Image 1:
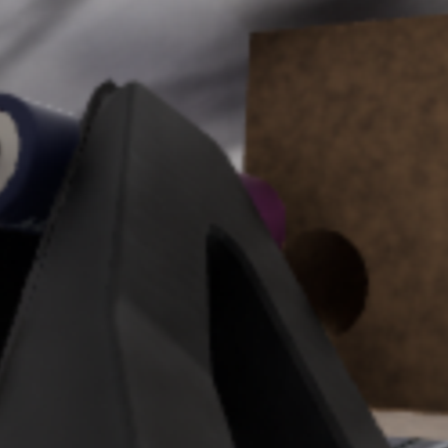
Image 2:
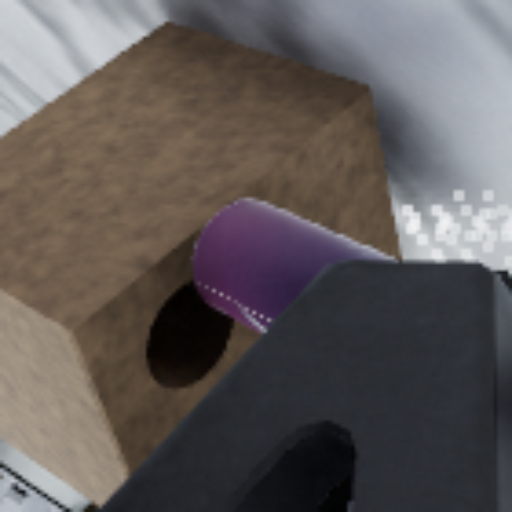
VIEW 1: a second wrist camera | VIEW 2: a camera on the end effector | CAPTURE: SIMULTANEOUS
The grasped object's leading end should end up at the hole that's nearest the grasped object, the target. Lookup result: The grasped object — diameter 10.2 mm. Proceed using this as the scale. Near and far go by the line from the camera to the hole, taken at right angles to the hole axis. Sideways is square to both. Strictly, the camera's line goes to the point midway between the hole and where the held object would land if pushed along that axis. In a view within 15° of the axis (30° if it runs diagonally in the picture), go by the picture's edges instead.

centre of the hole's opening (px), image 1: (318, 283)
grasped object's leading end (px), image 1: (248, 227)
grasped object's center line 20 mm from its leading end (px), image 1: (144, 198)
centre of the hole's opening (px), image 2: (191, 334)
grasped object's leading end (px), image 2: (233, 252)
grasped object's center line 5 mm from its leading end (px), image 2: (270, 269)
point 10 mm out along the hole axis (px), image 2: (270, 375)
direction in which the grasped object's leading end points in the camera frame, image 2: [-0.63, -0.27, 0.73]
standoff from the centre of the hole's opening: 3 mm
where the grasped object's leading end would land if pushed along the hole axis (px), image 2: (212, 242)
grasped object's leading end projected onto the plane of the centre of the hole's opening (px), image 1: (258, 232)
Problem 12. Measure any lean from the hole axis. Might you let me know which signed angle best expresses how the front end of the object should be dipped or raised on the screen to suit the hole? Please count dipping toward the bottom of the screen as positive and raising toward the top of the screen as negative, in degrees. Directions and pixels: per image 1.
+7°
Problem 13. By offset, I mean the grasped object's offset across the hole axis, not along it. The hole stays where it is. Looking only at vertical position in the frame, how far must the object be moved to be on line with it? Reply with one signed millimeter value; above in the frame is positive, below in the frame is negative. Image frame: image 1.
-2 mm
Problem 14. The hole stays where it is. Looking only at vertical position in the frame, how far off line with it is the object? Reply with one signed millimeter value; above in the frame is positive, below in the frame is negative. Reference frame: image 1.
+2 mm
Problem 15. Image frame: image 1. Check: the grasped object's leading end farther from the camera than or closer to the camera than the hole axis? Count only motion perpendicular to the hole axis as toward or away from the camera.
farther
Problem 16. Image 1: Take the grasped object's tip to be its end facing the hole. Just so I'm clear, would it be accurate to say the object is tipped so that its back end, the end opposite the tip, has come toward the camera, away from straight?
No
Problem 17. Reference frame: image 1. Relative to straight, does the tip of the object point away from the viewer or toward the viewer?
toward
